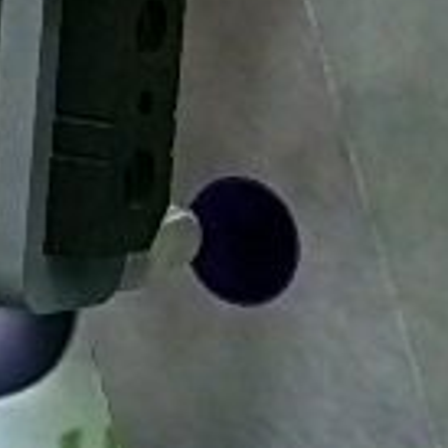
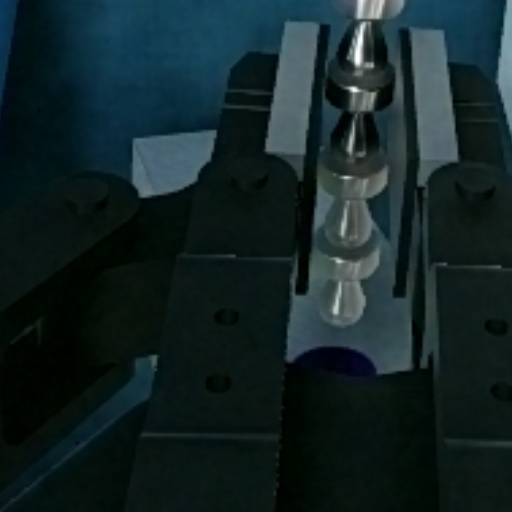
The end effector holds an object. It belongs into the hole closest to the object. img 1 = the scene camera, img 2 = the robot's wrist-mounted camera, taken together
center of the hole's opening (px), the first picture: (241, 241)
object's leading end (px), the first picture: (179, 233)
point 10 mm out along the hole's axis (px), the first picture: (199, 259)
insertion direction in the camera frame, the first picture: [0.50, -0.20, 0.84]
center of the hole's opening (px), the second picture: (332, 372)
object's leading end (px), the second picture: (340, 314)
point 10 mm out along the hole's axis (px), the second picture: (335, 321)
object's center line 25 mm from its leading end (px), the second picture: (350, 190)
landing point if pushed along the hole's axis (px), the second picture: (335, 386)
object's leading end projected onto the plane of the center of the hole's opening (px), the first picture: (237, 209)
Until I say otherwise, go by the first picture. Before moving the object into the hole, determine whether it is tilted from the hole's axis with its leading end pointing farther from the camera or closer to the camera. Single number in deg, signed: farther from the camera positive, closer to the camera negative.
3
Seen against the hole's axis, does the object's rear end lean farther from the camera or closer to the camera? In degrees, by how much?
3° closer
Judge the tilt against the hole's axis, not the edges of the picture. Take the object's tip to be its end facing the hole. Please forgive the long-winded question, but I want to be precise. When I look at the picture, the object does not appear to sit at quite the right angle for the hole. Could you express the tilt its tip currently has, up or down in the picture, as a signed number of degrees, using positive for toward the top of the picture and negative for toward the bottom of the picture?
-7°
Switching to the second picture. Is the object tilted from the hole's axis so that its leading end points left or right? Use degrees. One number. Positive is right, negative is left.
-1
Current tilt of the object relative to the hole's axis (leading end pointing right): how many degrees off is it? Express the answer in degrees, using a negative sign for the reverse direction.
-1
